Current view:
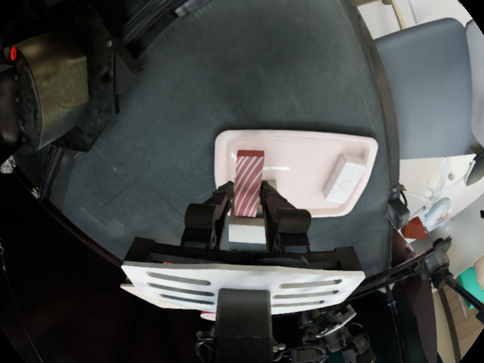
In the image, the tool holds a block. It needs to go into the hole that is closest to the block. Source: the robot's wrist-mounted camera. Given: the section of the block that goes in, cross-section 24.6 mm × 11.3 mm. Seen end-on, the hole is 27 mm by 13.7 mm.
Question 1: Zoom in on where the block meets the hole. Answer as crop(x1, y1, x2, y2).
crop(200, 150, 300, 250)
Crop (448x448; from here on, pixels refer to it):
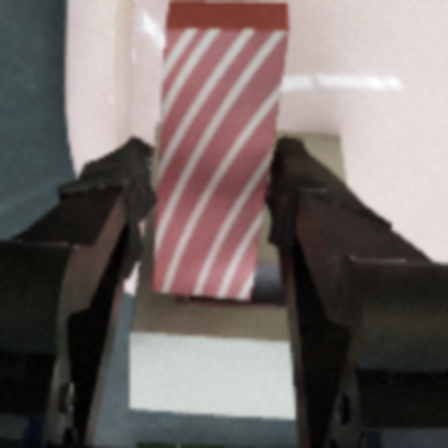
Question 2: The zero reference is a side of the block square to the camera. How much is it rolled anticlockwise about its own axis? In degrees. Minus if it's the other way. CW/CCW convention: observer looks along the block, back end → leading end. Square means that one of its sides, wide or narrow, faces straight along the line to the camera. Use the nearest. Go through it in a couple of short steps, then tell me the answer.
Across its leading end, its midline runs from [154, 276] to [250, 284]
Square to the camera, that would run from [154, 276] to [250, 284]
So it's rolled about 0°
=> 0
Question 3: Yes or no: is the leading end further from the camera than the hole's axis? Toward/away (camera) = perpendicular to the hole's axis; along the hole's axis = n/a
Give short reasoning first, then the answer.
Leading end at [202, 280], hole at [240, 283]
Gap along the axis ≈ 2.2 mm
Pushed straight in, it lands at [202, 286]
Its miss has a component of 7.4 px nearer to the camera
Scale that way ≈ 2.91 px/mm
Offset = 7.4 / 2.91 = 2.5 mm
=> No
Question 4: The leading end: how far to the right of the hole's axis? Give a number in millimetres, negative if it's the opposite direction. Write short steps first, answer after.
Leading end at [202, 280], hole at [240, 283]
Gap along the axis ≈ 2.2 mm
Pushed straight in, it lands at [202, 286]
Its miss has a component of 38.0 px to the left
Scale that way ≈ 3.9 px/mm
Offset = 38.0 / 3.9 = 9.7 mm
=> -9.7
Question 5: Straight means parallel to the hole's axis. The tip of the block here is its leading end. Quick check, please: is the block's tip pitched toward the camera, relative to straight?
Yes
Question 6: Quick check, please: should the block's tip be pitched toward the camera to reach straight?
No
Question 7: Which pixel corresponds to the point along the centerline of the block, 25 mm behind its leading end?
[208, 207]
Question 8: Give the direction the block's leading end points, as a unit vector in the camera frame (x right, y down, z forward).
[-0.05, 0.80, 0.60]
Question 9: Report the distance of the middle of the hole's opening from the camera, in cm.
22.5 cm
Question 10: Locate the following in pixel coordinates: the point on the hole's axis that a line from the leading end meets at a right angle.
[241, 277]
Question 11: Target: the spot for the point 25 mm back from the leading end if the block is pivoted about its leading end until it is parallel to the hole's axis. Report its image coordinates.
[209, 210]
